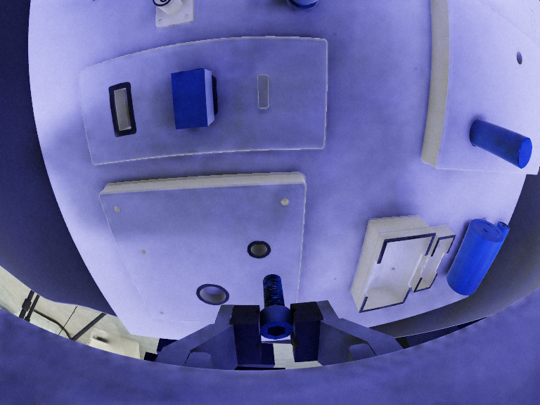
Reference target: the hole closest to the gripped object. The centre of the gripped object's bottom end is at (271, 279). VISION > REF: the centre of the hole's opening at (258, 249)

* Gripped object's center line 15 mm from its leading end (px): (274, 305)
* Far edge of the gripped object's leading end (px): (272, 286)
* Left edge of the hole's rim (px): (250, 250)
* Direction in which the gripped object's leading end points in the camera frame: [-0.05, -0.43, 0.90]
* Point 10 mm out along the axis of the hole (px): (259, 262)
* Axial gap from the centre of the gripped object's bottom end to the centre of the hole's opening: 26 mm
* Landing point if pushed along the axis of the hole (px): (268, 244)
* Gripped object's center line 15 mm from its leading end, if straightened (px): (274, 305)

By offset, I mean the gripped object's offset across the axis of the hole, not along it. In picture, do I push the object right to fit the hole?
No

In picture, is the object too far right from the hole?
Yes

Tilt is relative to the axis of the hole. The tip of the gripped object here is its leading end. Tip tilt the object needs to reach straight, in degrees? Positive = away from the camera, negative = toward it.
-2.3°

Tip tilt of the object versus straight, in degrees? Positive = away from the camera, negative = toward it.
+2.3°

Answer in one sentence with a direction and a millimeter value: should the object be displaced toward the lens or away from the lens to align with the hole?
It should be displaced 3 mm away from the lens.
